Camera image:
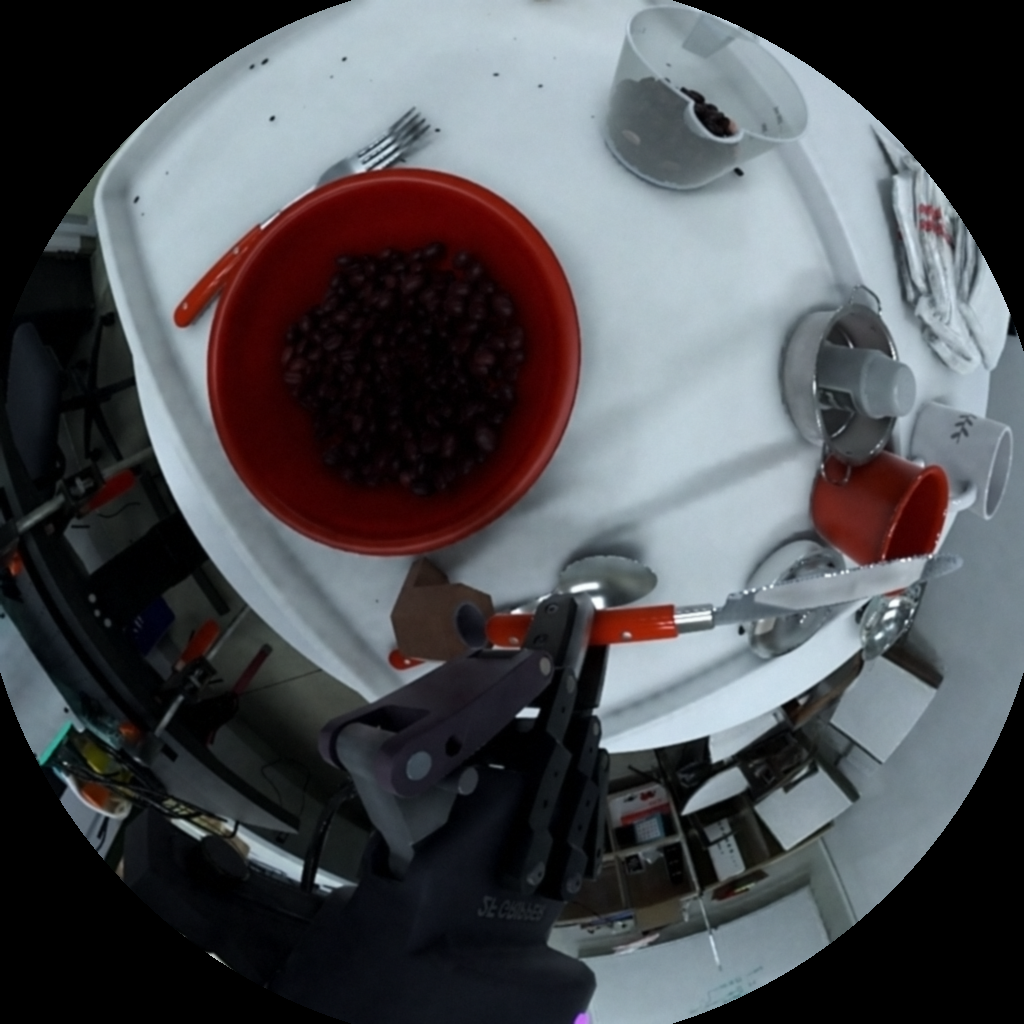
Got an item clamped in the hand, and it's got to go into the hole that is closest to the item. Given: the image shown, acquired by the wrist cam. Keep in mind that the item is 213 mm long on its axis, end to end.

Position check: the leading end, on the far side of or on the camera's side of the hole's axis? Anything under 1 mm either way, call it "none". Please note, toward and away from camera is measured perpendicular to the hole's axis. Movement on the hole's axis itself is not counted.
Far side

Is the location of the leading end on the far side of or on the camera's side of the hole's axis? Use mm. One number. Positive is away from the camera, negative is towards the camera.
8.6
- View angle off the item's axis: 54 deg
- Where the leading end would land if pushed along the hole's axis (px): (484, 631)
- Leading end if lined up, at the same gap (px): (476, 626)

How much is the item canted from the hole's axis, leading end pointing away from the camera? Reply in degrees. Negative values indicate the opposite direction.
-4

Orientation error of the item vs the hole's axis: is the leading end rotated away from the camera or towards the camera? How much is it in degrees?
Towards, 4 deg
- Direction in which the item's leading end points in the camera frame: [-0.84, 0.18, 0.51]
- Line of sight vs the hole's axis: 47 deg
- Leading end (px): (488, 631)
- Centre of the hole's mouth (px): (472, 626)
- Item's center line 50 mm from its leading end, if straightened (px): (584, 628)
